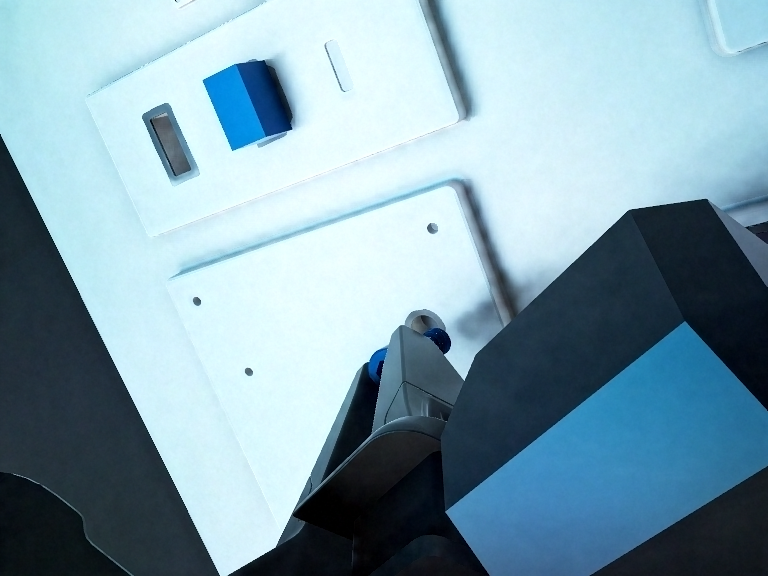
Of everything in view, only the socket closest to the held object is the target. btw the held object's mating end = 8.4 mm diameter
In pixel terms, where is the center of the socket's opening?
(424, 328)
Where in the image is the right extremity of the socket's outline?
(438, 330)
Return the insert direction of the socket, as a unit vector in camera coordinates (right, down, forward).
[0.34, -0.34, 0.88]
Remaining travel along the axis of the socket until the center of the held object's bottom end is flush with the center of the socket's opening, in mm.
10.6 mm
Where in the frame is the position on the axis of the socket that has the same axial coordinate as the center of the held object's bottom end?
(414, 342)
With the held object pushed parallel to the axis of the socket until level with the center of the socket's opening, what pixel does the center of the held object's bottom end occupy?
(448, 326)
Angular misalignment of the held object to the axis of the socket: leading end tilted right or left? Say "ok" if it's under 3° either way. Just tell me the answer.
Right
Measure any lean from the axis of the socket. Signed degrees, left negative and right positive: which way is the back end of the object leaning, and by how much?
-12°
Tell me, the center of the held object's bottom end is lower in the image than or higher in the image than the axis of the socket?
Higher
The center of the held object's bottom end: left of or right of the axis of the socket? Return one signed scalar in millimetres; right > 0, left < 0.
7.3
